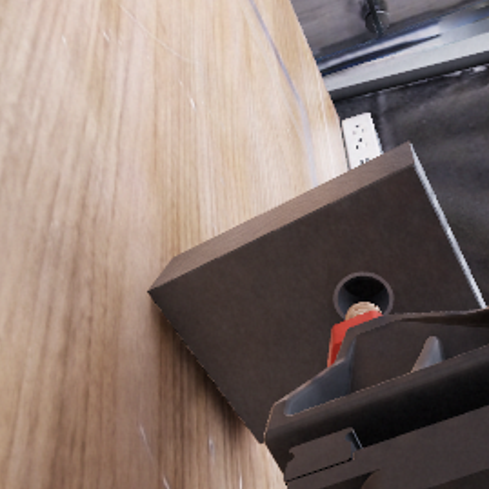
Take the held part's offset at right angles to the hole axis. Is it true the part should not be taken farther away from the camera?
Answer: Yes
